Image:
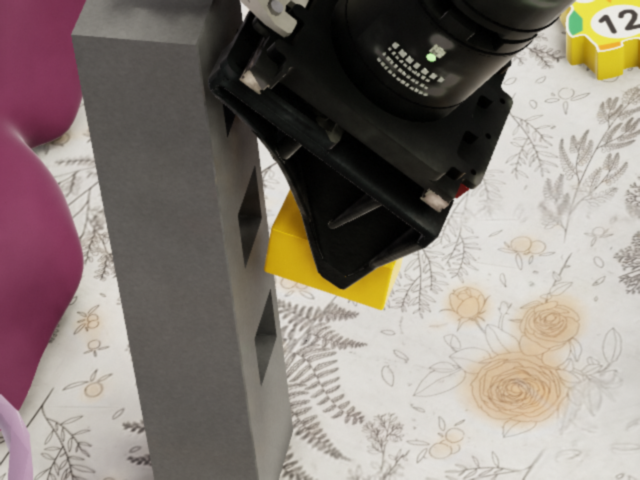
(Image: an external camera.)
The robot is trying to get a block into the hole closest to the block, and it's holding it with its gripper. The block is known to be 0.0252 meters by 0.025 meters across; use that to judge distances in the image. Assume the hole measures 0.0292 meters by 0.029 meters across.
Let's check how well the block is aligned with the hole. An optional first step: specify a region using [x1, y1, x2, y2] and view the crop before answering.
[160, 80, 410, 330]
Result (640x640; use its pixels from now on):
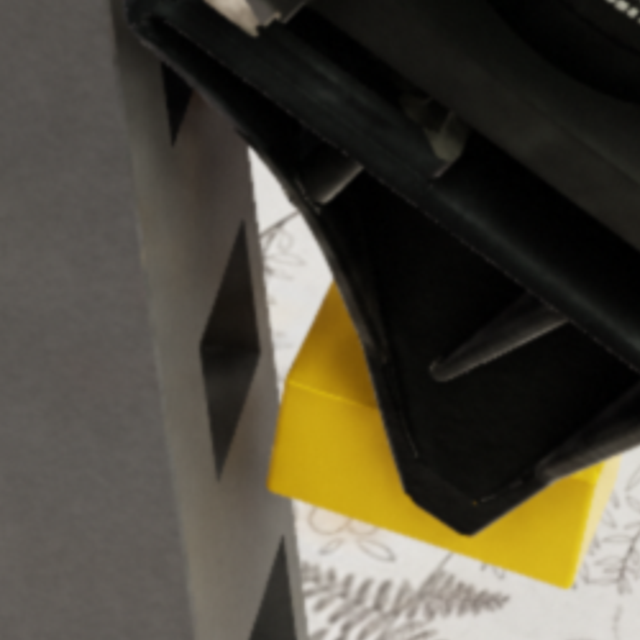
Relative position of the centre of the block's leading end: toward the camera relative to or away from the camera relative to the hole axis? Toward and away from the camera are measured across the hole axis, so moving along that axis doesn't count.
Away
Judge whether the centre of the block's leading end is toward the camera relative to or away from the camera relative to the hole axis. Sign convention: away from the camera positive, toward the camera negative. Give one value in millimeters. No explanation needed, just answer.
6.6
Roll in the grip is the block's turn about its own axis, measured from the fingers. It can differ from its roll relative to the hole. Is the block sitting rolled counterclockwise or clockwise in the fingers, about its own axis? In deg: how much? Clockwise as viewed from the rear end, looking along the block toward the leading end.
Clockwise, 0.8°
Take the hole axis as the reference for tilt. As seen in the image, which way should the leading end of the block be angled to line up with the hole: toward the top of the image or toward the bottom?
bottom
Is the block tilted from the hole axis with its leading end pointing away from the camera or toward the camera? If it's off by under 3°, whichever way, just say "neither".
Toward
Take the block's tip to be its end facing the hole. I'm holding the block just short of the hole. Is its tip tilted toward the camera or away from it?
Toward the camera.
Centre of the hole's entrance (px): [230, 350]
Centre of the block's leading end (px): [299, 380]
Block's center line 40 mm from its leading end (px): [545, 462]
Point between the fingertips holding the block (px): [421, 415]
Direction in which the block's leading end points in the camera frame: [-0.94, -0.31, 0.12]
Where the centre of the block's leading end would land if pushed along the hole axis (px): [238, 374]
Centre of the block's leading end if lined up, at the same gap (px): [292, 356]
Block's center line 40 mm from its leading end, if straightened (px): [554, 406]
